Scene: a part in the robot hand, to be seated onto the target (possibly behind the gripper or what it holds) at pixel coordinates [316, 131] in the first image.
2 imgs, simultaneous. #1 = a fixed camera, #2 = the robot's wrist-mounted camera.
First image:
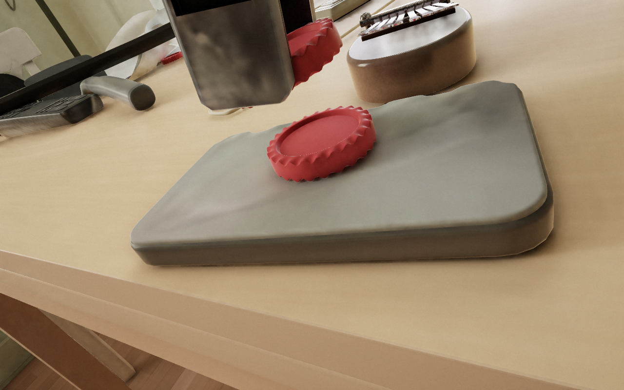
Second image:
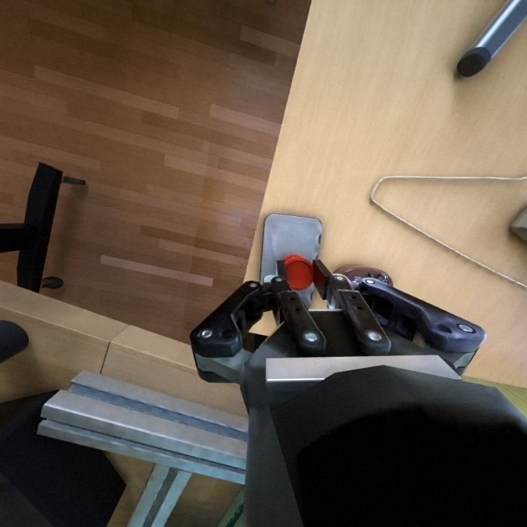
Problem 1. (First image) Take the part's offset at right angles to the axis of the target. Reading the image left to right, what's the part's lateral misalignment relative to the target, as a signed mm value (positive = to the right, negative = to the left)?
-1.7 mm
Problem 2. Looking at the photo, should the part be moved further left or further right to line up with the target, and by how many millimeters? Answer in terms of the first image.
Further right, 1.7 mm
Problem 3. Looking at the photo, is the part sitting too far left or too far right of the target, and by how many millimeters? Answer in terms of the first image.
Too far left, 1.7 mm
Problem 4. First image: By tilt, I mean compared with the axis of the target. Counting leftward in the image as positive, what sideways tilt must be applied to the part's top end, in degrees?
-8.8°
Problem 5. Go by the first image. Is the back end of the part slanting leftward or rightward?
It slants leftward.
